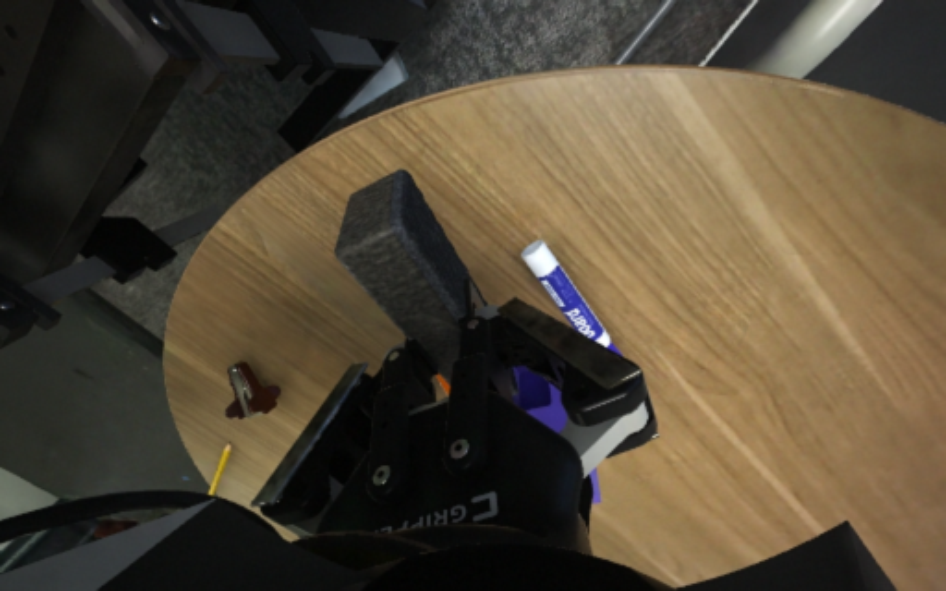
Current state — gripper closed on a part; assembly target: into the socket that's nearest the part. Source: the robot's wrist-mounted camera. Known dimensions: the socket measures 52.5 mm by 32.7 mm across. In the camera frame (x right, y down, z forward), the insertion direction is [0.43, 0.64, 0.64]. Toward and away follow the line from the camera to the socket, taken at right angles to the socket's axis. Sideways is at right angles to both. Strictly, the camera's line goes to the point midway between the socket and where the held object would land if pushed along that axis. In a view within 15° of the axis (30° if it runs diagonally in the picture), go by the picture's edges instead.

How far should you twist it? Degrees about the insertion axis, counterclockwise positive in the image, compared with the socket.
-10
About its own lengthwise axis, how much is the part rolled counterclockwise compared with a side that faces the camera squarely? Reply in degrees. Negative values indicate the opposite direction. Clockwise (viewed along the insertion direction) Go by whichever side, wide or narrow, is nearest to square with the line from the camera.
-20
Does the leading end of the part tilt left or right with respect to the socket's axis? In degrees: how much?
left, 1°
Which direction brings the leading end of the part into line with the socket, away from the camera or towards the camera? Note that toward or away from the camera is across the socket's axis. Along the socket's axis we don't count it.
away
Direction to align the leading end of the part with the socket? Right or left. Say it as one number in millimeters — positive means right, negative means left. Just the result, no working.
16.3
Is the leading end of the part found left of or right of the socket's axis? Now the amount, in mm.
left, 16.3 mm
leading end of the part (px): [489, 369]
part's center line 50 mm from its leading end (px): [453, 319]
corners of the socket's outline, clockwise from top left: [500, 347], [543, 336], [552, 405], [502, 414]
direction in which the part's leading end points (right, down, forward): [0.41, 0.66, 0.63]
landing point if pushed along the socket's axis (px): [506, 390]
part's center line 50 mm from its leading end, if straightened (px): [452, 320]
